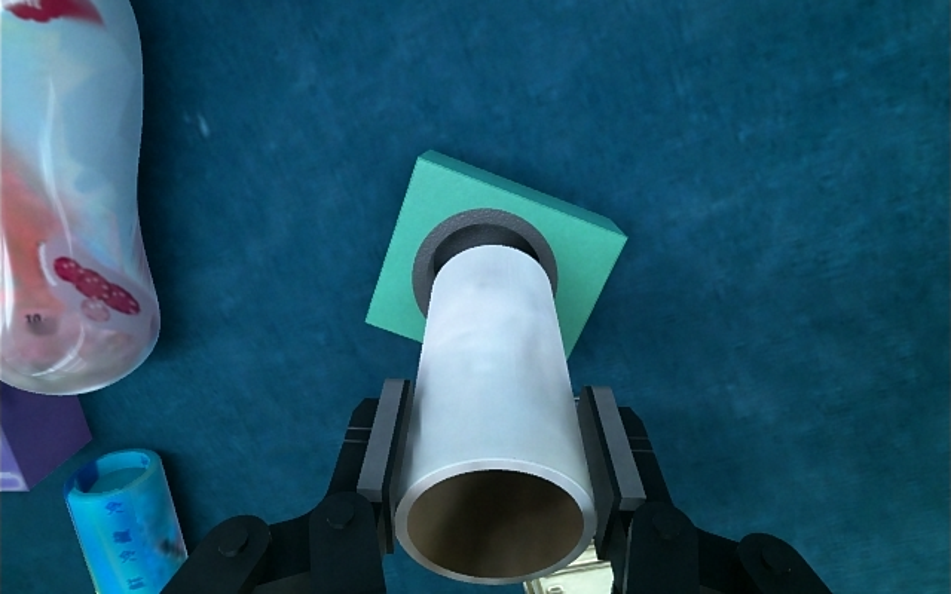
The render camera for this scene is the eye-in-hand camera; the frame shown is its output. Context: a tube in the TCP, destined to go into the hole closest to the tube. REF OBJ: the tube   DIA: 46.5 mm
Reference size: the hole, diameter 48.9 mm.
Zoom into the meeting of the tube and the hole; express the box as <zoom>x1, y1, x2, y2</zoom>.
<zoom>270, 154, 710, 594</zoom>
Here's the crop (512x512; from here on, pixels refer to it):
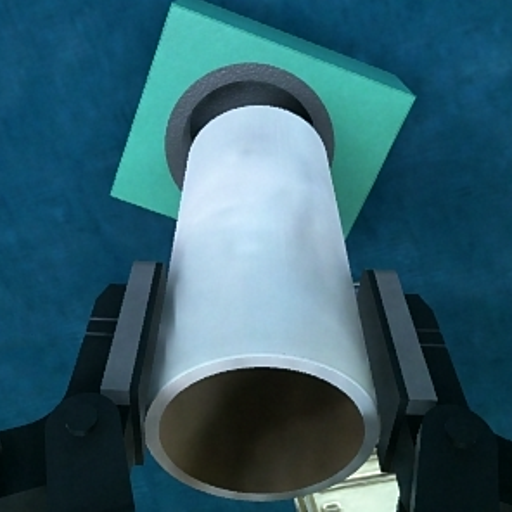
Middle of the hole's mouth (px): (249, 148)
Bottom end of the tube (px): (257, 169)
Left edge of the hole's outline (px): (180, 143)
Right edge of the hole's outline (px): (318, 152)
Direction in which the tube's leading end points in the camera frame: [0.02, -0.53, 0.85]
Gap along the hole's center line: 17.3 mm
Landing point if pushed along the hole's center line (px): (258, 152)
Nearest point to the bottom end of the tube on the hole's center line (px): (247, 164)
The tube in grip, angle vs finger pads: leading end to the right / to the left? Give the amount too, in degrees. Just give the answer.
0°
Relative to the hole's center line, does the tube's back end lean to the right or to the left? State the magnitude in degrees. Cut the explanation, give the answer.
2° right
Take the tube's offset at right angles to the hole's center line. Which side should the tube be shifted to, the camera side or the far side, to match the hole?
The camera side, 1.2 mm.
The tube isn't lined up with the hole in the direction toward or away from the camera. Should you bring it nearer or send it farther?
Nearer
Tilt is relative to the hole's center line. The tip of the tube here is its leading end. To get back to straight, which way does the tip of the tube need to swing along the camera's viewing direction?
Away from the camera
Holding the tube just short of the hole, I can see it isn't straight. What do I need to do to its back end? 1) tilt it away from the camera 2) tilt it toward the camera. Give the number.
2
